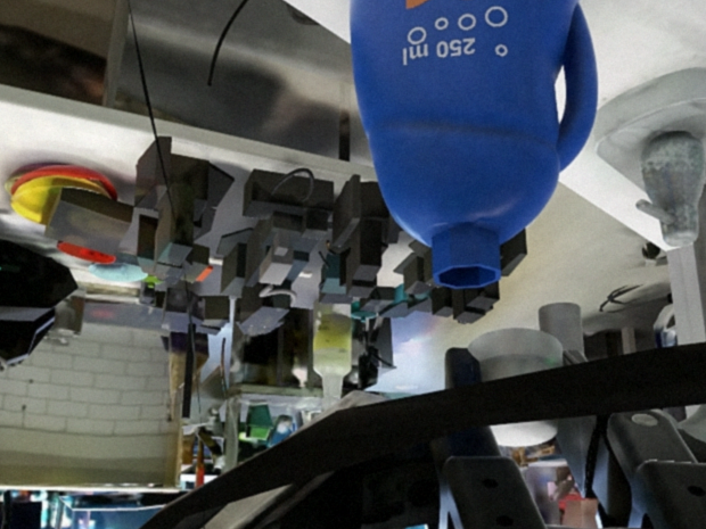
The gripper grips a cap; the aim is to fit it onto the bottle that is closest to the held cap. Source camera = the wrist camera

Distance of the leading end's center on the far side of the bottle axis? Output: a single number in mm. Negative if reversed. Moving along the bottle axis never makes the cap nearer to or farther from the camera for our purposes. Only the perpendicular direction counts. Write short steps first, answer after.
Leading end at (513, 350), bottle at (467, 277)
Gap along the axis ≈ 22.4 mm
Pushed straight on, it lands at (509, 271)
Its miss has a component of 3.0 px towards the camera
Scale that way ≈ 1.25 px/mm
Offset = 3.0 / 1.25 = 2.4 mm
Answer: -2.4
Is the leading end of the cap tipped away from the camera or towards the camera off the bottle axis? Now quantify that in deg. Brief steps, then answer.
If it were straight, the cap would be seen about 77° from end-on
It's seen about 62° from end-on
Its back end leans 77 - 62 = 15° towards the camera, so its leading end points away from the camera
Answer: 15° away
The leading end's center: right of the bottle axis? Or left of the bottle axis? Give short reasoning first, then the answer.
Leading end at (513, 350), bottle at (467, 277)
Gap along the axis ≈ 22.4 mm
Pushed straight on, it lands at (509, 271)
Its miss has a component of 42.4 px right
Scale that way ≈ 3.65 px/mm
Offset = 42.4 / 3.65 = 11.6 mm
Answer: Right
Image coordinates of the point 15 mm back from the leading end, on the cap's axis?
(517, 402)
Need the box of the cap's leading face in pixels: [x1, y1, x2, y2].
[466, 326, 562, 371]
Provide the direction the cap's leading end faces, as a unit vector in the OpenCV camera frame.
[0.05, -0.86, 0.50]
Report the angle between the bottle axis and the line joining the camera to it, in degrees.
70
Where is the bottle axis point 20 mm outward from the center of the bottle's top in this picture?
(469, 346)
